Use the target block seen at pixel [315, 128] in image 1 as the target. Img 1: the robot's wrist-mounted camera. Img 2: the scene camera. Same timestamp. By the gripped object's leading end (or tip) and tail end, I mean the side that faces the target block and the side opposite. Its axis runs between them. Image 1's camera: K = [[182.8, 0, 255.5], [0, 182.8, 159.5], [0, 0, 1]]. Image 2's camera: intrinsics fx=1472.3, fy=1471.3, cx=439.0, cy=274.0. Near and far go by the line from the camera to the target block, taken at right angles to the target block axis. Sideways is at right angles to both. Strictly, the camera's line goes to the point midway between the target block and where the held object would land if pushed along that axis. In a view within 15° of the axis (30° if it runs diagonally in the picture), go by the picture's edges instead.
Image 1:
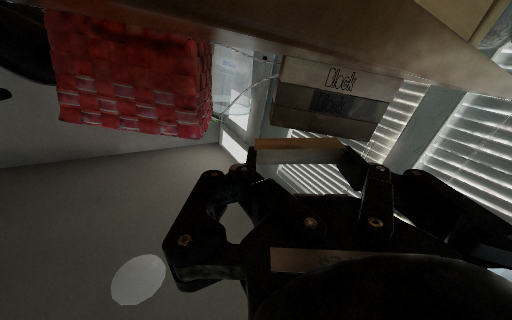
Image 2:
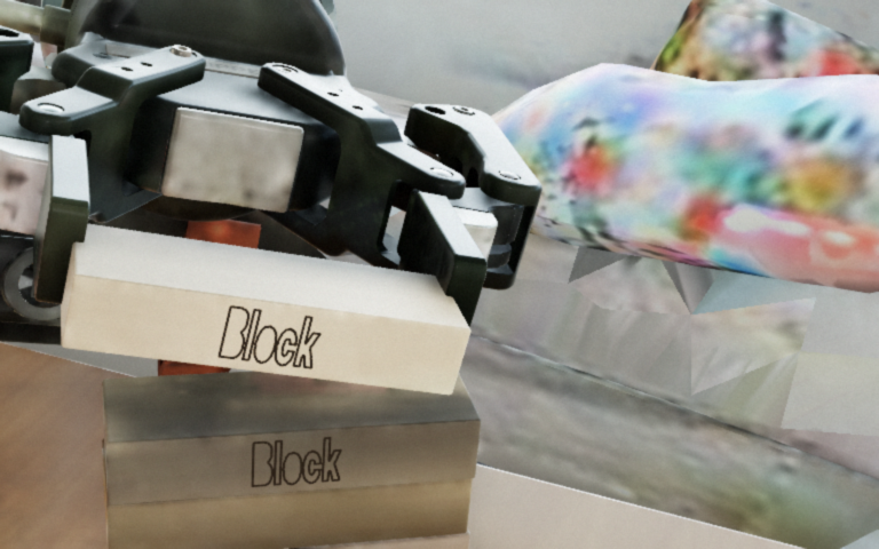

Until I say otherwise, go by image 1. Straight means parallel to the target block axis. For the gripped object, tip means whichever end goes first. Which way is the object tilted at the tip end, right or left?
Left

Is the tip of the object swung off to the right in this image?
No.

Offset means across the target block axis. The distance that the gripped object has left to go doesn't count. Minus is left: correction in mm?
10.1 mm

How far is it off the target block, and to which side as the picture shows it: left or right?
10.1 mm to the left

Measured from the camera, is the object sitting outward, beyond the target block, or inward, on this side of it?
Outward

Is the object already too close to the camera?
No

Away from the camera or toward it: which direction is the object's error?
Away from the camera.
